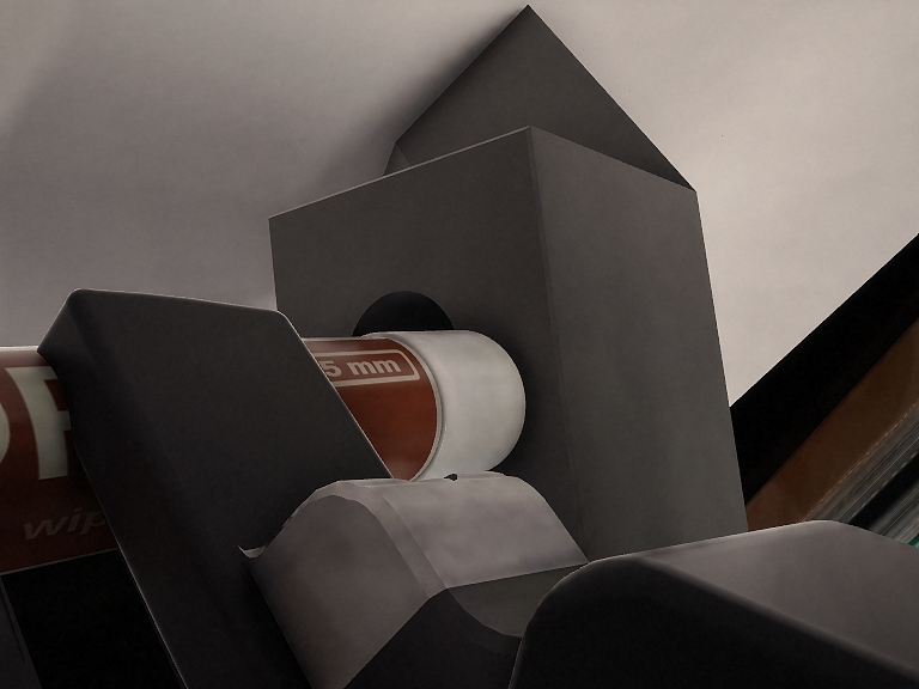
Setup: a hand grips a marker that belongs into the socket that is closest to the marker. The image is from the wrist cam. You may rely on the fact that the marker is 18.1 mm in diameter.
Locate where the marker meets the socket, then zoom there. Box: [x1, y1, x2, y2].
[290, 190, 690, 590]
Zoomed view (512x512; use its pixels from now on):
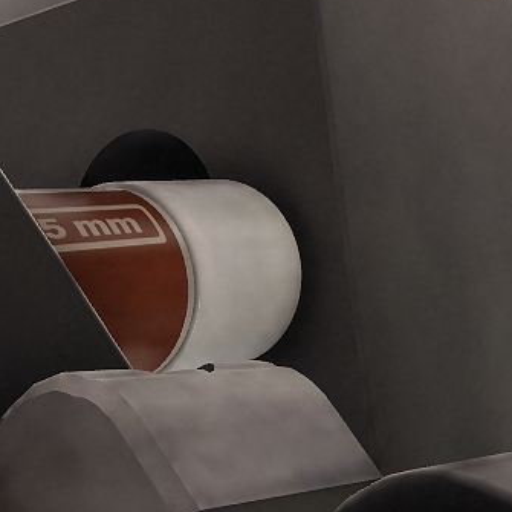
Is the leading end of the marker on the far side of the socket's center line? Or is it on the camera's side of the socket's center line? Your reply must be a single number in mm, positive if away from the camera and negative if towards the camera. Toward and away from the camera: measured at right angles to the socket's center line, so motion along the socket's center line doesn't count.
-11
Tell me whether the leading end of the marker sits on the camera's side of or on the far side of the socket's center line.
camera's side
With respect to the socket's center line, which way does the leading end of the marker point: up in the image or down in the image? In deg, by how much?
4.0° up
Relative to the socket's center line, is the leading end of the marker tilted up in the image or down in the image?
up
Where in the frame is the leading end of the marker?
x=224, y=271
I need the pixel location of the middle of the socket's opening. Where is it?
x=142, y=220
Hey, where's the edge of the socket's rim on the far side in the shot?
x=73, y=219
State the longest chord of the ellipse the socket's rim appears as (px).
184
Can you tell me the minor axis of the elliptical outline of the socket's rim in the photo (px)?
143
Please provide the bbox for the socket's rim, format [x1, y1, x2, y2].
[74, 128, 217, 312]
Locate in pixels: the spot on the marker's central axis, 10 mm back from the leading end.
x=163, y=279
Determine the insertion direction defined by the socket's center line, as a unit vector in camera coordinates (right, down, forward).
[0.58, 0.05, 0.81]
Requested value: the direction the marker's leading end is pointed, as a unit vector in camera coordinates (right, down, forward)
[0.56, -0.02, 0.82]
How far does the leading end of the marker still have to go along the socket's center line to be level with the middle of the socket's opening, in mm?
1 mm
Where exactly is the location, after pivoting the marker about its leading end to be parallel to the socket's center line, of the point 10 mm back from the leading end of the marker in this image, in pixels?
x=161, y=271
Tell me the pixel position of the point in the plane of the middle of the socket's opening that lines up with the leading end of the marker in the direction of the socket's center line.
x=230, y=271
